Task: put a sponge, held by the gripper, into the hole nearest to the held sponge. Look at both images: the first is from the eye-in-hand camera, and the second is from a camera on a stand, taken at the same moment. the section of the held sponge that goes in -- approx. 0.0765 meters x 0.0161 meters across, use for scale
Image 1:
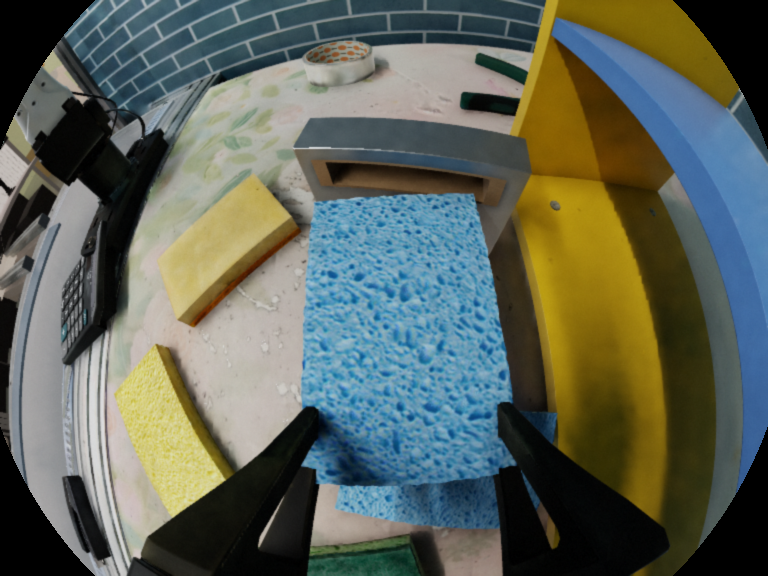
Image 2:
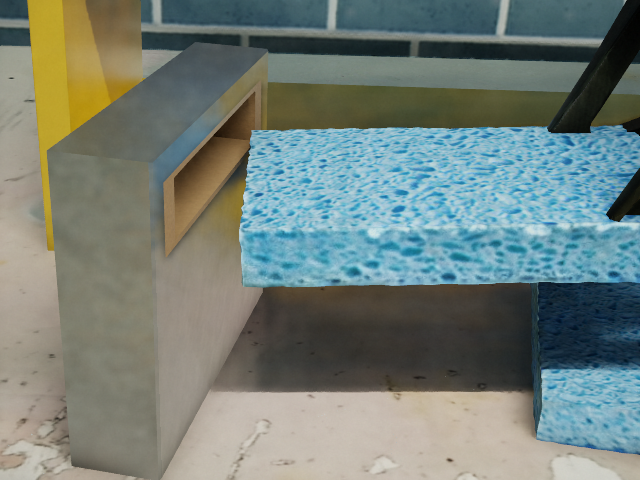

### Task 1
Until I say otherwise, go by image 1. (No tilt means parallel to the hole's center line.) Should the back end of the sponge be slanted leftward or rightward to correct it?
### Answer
It should be slanted leftward.
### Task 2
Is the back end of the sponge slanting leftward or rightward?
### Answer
It slants rightward.
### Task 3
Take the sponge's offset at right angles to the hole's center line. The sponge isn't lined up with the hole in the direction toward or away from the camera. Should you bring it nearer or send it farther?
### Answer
Nearer
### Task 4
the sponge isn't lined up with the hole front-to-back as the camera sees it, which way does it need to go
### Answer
forward, toward the camera
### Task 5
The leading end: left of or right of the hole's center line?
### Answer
left
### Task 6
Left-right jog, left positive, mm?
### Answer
-3.0 mm
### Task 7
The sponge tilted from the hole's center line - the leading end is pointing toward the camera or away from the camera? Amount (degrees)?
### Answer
away, 5 degrees
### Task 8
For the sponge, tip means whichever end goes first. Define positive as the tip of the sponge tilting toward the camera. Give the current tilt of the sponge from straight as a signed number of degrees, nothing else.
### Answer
-5
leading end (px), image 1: [394, 204]
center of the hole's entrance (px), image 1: [406, 179]
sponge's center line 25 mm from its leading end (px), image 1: [397, 248]
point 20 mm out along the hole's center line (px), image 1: [399, 212]
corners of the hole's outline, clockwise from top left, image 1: [325, 161], [491, 179], [483, 202], [332, 184]
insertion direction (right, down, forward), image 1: [0.19, -0.92, 0.33]
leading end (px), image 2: [244, 199]
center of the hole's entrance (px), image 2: [220, 156]
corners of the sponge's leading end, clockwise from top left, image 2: [247, 129], [249, 177], [240, 288], [238, 228]
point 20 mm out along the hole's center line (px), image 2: [289, 164]
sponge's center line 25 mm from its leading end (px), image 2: [334, 198]
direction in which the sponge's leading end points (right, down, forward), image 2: [-1.00, 0.01, -0.04]
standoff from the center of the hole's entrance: 8.6 mm
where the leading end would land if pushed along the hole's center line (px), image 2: [215, 195]
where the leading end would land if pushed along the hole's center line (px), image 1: [397, 191]
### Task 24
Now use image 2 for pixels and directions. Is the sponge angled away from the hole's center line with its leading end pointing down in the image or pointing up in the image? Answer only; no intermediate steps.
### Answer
down
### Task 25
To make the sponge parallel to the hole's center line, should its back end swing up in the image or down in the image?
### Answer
down
